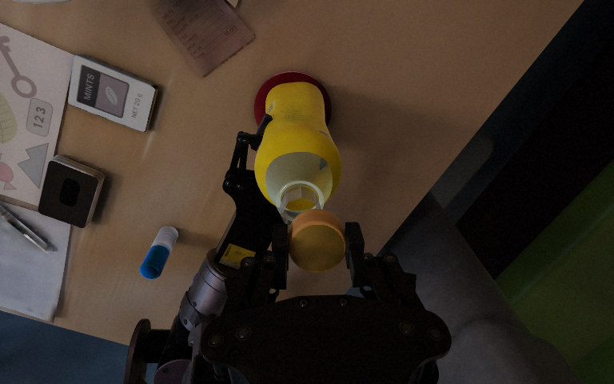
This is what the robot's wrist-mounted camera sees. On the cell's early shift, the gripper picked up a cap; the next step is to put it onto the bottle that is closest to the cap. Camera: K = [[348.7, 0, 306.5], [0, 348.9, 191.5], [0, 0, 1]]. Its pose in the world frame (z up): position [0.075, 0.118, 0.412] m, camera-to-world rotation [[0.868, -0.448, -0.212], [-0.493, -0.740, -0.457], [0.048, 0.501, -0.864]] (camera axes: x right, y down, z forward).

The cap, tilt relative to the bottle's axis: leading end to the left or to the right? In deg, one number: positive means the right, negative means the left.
1

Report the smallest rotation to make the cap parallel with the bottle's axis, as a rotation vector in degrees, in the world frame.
[10, -4, 0]

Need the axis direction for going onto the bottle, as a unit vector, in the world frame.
[0.00, 0.00, -1.00]

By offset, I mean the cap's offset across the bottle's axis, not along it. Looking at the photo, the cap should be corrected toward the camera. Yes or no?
No

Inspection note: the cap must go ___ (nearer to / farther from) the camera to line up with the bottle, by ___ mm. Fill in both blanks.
Farther from, 2.9 mm

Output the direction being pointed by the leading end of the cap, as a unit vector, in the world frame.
[-0.07, -0.17, -0.98]

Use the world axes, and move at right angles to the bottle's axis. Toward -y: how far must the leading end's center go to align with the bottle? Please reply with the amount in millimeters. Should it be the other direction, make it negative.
-0.8

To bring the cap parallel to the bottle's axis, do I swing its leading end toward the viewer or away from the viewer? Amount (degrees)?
11 degrees toward

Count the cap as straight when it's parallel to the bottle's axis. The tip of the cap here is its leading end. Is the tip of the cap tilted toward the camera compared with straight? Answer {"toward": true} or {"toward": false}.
{"toward": false}

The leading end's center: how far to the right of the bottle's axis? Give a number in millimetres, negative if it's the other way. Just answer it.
8.0

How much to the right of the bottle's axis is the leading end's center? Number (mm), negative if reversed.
8.0

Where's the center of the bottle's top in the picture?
(300,213)

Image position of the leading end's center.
(316,234)

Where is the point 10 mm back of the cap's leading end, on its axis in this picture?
(317,242)

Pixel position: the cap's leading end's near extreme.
(314,208)

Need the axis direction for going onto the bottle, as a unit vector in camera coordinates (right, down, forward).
[-0.05, -0.50, 0.86]

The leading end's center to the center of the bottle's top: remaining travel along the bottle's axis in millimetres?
26.3 mm

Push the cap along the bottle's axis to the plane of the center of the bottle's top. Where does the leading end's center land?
(313,208)
